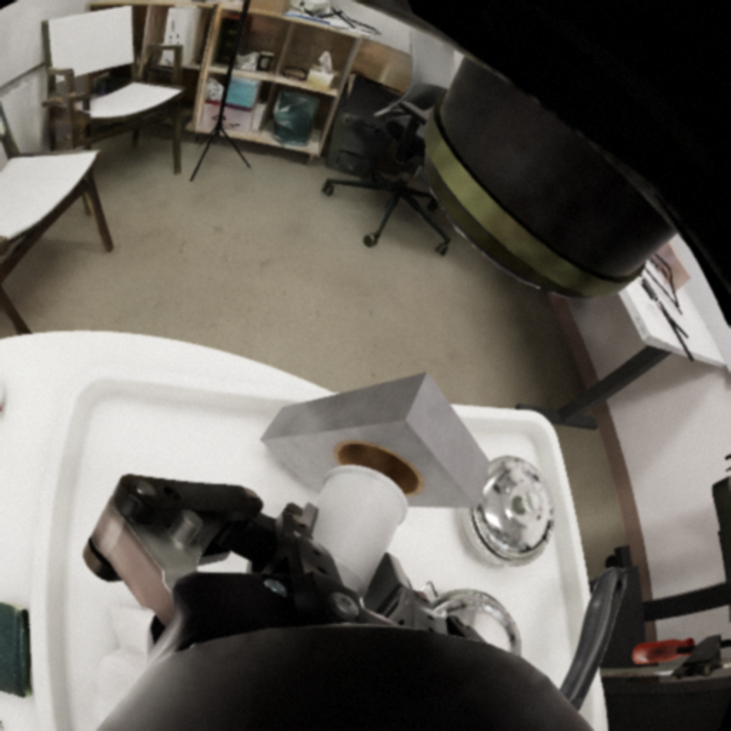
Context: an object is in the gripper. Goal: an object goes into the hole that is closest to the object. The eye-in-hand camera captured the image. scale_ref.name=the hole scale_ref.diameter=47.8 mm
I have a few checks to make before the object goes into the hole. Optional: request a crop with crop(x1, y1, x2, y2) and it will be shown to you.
crop(300, 400, 500, 600)
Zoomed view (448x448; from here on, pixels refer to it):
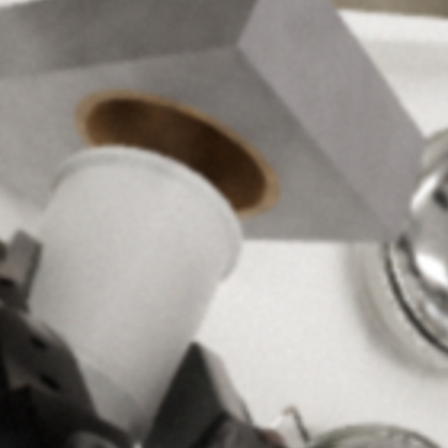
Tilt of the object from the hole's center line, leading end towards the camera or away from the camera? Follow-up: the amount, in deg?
away, 17°
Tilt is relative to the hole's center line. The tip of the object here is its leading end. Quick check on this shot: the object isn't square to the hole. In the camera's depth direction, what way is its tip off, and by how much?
Away from the camera, 17°
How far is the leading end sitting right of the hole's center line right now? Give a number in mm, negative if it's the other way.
0.2
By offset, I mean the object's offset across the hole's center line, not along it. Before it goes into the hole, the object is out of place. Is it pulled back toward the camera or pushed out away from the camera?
Pulled back
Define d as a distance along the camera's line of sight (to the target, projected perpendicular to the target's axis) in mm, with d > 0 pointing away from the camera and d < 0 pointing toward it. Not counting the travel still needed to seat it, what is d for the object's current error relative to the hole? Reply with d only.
-2.9
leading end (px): (145, 221)
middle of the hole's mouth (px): (174, 159)
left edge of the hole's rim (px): (86, 117)
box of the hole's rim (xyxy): [85, 98, 266, 211]
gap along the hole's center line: 19.1 mm
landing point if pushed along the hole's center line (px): (177, 155)
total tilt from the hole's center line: 17°
